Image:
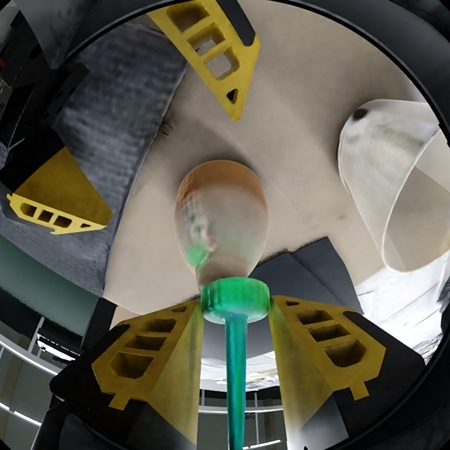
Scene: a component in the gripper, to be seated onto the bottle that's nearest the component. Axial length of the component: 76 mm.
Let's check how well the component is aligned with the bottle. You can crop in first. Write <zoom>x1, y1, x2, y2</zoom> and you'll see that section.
<zoom>110, 200, 360, 450</zoom>
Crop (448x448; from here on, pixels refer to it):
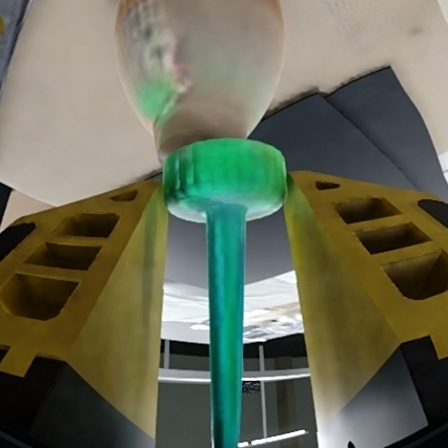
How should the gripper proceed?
Swing the component's back end 10° toward the camera, pivoting on its leading end. Shift the component 6.2 mm left and 2.5 mm away from the camera. Then slide it straight on.
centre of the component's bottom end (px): (223, 164)
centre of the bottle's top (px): (200, 157)
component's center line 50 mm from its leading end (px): (232, 356)
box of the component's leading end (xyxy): [163, 136, 283, 186]
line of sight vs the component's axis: 66°
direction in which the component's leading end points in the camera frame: [-0.02, -0.74, 0.67]
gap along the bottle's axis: 4.2 mm
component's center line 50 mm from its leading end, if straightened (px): (231, 356)
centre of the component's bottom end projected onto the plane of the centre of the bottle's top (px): (223, 151)
